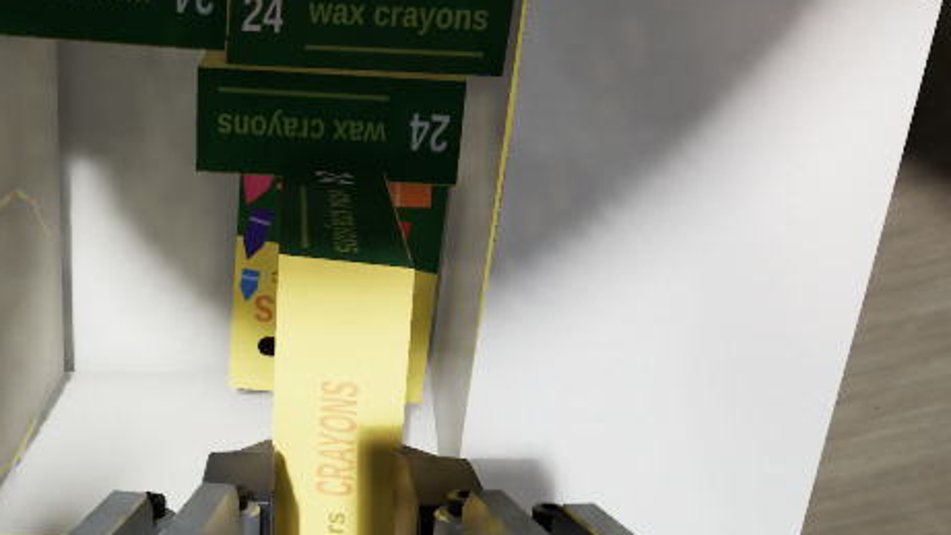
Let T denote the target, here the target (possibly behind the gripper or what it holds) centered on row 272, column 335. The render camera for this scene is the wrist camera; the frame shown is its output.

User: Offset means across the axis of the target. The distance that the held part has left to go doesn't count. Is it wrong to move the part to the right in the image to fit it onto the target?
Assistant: No
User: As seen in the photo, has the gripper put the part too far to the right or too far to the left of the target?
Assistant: It has put it too far to the left.
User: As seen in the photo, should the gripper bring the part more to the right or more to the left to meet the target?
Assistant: It should bring it more to the right.
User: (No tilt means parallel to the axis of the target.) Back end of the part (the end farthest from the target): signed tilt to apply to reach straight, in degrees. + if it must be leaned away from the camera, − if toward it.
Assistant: 3°
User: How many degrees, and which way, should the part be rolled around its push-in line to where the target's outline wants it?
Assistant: 2° clockwise.
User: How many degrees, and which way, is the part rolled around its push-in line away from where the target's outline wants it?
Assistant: 2° counterclockwise.
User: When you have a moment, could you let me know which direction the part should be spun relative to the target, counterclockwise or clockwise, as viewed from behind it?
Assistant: Clockwise
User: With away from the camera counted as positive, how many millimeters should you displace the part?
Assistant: 12.1 mm
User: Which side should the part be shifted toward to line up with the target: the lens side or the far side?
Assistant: the far side
